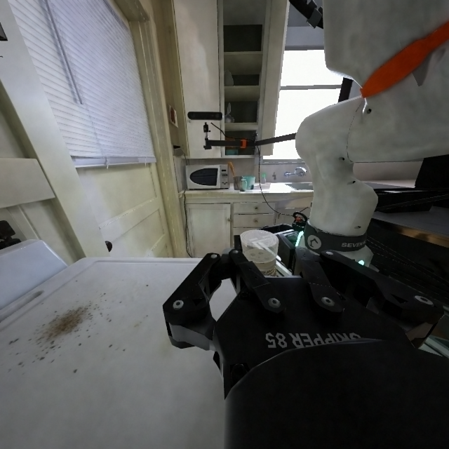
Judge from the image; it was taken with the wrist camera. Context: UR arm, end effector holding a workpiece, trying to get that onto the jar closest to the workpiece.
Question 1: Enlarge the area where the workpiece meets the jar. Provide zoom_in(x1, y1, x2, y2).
zoom_in(210, 210, 310, 310)
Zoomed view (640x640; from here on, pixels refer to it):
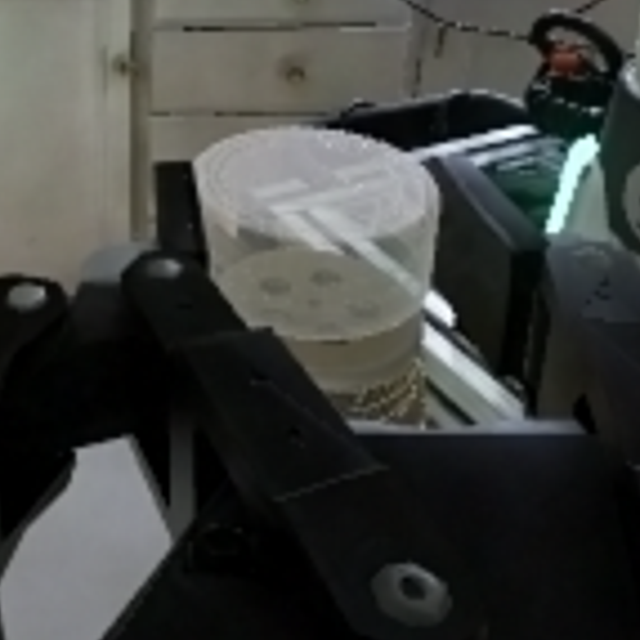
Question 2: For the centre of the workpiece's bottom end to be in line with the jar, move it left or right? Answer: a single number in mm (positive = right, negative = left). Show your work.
Bottom at [304, 264], jar at [314, 303]
Gap along the axis ≈ 8.6 mm
Pushed straight on, it lands at [302, 302]
Its miss has a component of 12.5 px left
Scale that way ≈ 5.48 px/mm
Offset = 12.5 / 5.48 = 2.3 mm
Answer: +2.3
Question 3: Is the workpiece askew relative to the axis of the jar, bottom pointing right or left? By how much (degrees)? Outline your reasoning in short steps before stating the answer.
Bottom at [304, 264]
10 mm back along its center line: [307, 217]
If it were straight, that would be at [308, 217]
The difference has a component of 0.3 px left
At about 5.7 px/mm, that's 0.3 / 5.7 = 0.1 mm
Its top leans asin(0.1 / 10) = 1° that way, so its bottom points right
Answer: right, 1°
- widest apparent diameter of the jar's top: 217 px
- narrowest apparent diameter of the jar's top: 125 px
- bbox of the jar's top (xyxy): [210, 246, 425, 373]
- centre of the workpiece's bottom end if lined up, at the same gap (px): [317, 265]
